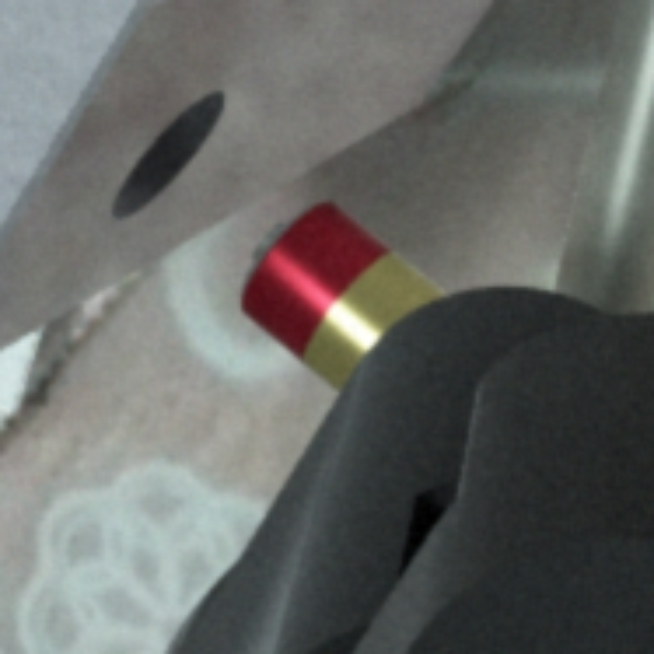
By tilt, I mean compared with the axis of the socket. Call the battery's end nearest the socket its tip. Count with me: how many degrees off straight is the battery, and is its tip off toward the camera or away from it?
4 degrees, away from the camera.

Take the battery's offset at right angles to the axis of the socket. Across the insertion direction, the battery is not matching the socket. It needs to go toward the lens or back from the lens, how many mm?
Toward the lens, 5 mm.

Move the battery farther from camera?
No
